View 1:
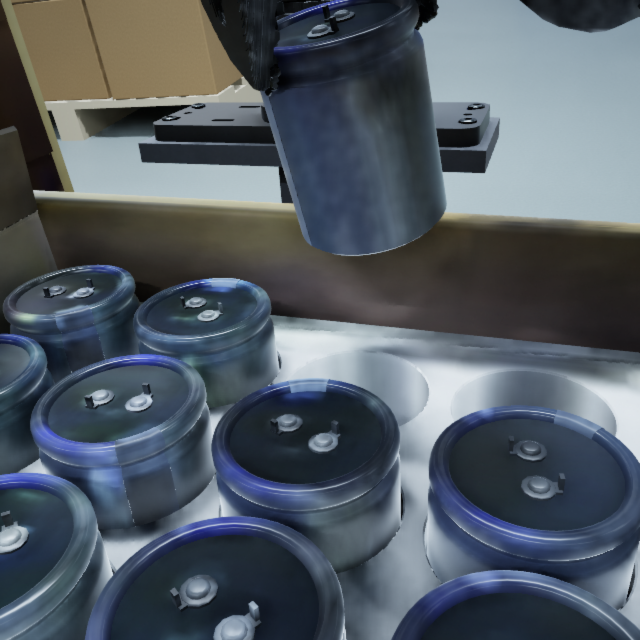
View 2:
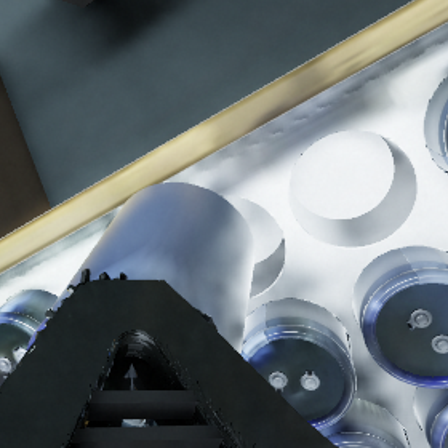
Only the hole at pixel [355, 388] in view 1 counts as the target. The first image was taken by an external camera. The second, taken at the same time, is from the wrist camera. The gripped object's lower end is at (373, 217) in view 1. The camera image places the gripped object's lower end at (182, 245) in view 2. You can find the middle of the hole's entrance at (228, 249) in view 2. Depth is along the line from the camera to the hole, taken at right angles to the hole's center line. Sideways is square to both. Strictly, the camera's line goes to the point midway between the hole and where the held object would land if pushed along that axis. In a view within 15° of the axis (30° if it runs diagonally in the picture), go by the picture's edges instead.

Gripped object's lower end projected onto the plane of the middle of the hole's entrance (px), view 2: (207, 204)
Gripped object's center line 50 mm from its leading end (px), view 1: (329, 19)
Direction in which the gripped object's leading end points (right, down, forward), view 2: [0.24, -0.44, 0.86]
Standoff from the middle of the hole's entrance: 42.4 mm
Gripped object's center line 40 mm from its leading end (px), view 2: (138, 356)
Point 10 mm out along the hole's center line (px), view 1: (354, 357)

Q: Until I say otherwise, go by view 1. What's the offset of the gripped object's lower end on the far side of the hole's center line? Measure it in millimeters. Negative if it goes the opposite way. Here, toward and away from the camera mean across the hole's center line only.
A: 16.8

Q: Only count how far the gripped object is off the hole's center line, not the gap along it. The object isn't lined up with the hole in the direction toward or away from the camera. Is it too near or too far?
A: Too far

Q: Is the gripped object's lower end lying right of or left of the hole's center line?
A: Right

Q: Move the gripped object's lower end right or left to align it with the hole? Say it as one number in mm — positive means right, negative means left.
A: -6.3
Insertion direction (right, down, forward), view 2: [0.23, -0.23, 0.95]

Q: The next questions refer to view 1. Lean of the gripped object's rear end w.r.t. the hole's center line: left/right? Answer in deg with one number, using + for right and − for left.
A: -10

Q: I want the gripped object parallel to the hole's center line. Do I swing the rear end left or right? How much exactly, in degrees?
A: Right, 10 degrees
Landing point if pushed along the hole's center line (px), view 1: (376, 355)
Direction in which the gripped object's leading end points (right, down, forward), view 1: [0.24, 0.78, 0.58]
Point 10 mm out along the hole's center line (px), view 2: (225, 259)

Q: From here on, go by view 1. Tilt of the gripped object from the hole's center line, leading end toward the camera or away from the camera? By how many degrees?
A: Away, 8 degrees
